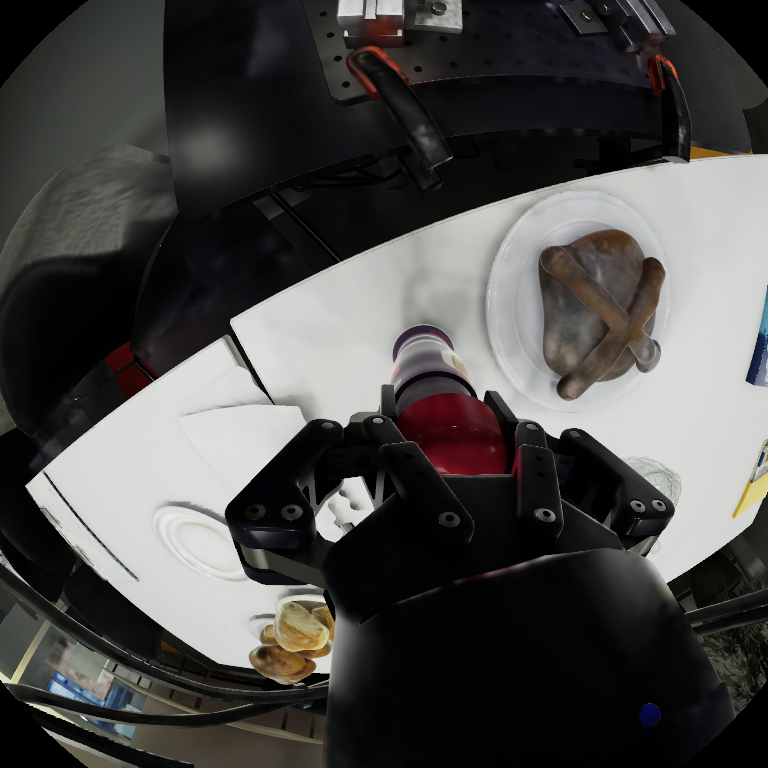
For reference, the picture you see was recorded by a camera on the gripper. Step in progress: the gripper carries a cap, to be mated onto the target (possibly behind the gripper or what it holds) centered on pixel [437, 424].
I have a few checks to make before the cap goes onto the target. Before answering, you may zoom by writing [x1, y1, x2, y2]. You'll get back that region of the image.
[340, 370, 500, 530]
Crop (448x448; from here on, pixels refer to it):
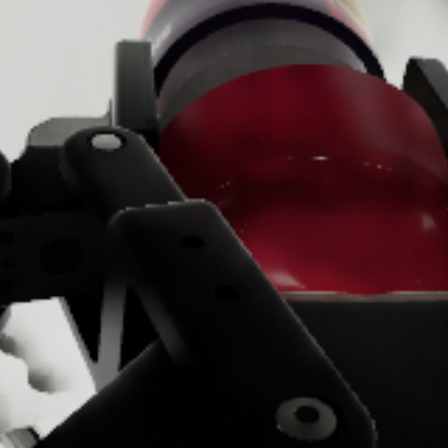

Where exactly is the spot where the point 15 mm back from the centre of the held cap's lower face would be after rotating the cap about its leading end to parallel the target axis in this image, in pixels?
(304, 245)

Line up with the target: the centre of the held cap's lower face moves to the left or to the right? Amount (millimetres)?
2.2 mm left

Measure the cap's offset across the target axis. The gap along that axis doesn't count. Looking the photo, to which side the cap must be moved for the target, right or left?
Left

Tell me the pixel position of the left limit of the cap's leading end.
(143, 219)

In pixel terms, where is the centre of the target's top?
(272, 152)

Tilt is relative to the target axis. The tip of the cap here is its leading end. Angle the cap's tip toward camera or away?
away

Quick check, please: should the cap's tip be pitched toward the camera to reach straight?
No

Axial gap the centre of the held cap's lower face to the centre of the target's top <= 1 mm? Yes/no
no

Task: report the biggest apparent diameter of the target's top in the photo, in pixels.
236

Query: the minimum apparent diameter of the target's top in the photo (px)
199

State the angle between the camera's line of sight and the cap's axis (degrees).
42

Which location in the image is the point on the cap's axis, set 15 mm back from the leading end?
(305, 255)

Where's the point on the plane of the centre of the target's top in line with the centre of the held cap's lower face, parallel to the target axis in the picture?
(284, 148)

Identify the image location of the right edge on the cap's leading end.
(443, 159)
